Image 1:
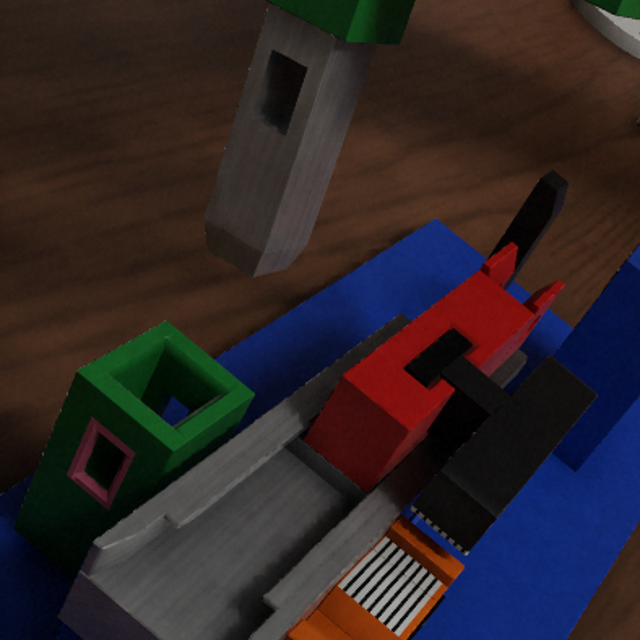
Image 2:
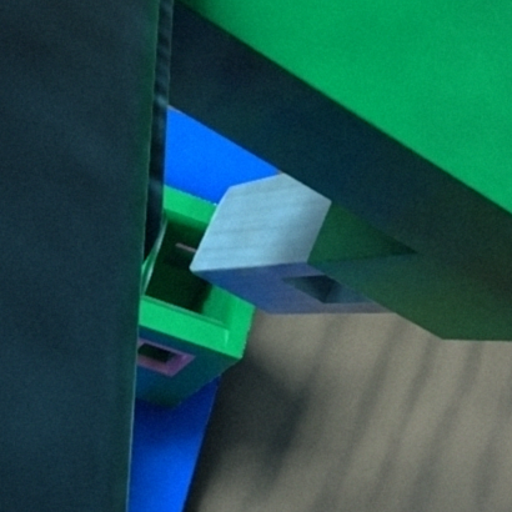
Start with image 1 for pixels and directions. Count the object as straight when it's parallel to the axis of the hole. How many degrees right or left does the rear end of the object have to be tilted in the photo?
7.1° right.
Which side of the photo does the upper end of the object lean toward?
The left.
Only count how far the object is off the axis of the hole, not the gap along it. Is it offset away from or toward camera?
Away
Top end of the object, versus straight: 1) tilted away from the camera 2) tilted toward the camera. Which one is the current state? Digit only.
1
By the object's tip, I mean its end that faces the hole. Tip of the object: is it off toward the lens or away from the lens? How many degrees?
Toward the lens, 14.4°
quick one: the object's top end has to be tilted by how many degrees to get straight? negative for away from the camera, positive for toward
+14.4°
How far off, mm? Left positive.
-3 mm
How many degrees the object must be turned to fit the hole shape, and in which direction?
4.7° counterclockwise
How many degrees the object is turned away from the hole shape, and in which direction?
4.7° clockwise
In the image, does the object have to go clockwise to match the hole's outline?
No.
